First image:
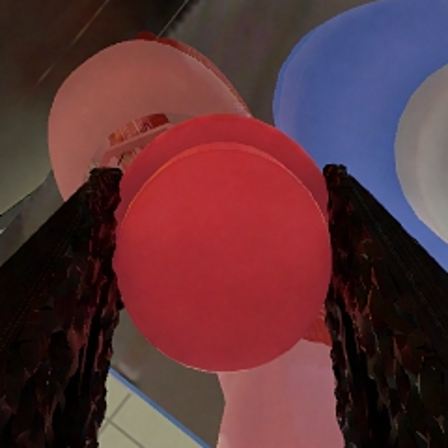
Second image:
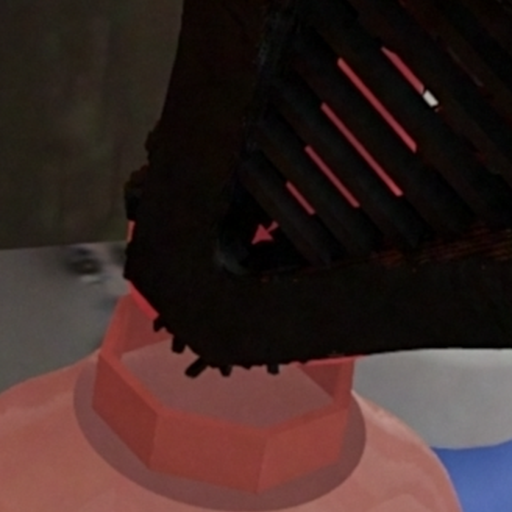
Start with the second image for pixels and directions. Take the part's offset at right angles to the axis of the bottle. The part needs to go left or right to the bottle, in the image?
Left

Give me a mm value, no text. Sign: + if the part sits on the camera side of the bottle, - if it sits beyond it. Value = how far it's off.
-10

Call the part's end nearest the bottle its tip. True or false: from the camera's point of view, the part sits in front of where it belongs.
False

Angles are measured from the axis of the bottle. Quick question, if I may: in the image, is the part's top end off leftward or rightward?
It is off 5° leftward.

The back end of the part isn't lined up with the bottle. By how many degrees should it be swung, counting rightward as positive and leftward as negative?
+5°

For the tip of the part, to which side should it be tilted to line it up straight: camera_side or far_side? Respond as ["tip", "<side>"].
["tip", "far_side"]
